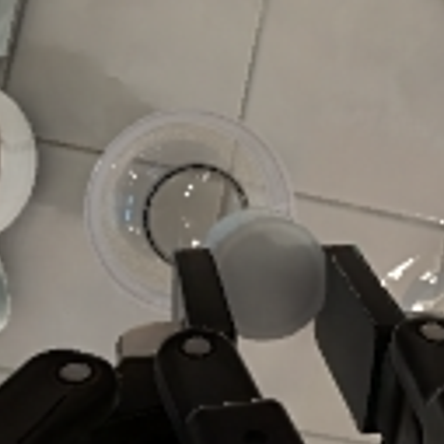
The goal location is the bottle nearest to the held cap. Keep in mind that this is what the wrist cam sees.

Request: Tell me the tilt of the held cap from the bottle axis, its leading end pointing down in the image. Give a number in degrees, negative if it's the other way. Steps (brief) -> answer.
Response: Leading end at [255, 268]
10 mm back along its center line: [265, 278]
If it were straight, that would be at [261, 273]
The difference has a component of 4.8 px down in the image
At about 5.05 px/mm, that's 4.8 / 5.05 = 1.0 mm
Its rear end leans asin(1.0 / 10) = 6° that way, so its leading end points up in the image
So: -6

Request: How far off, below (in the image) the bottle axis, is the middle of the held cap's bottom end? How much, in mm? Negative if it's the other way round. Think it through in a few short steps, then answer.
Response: Leading end at [255, 268], bottle at [197, 219]
Gap along the axis ≈ 25.8 mm
Pushed straight on, it lands at [243, 258]
Its miss has a component of 39.1 px down in the image
Scale that way ≈ 4.2 px/mm
Offset = 39.1 / 4.2 = 9.3 mm
So: +9.3

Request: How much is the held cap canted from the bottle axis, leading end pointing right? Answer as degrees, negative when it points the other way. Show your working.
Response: Leading end at [255, 268]
10 mm back along its center line: [265, 278]
If it were straight, that would be at [261, 273]
The difference has a component of 4.5 px right
At about 5.03 px/mm, that's 4.5 / 5.03 = 0.9 mm
Its rear end leans asin(0.9 / 10) = 5° that way, so its leading end points left
So: -5
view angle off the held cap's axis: 16°
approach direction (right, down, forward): [0.04, 0.00, 1.00]
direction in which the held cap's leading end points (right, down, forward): [-0.05, -0.09, 0.99]
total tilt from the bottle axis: 7°
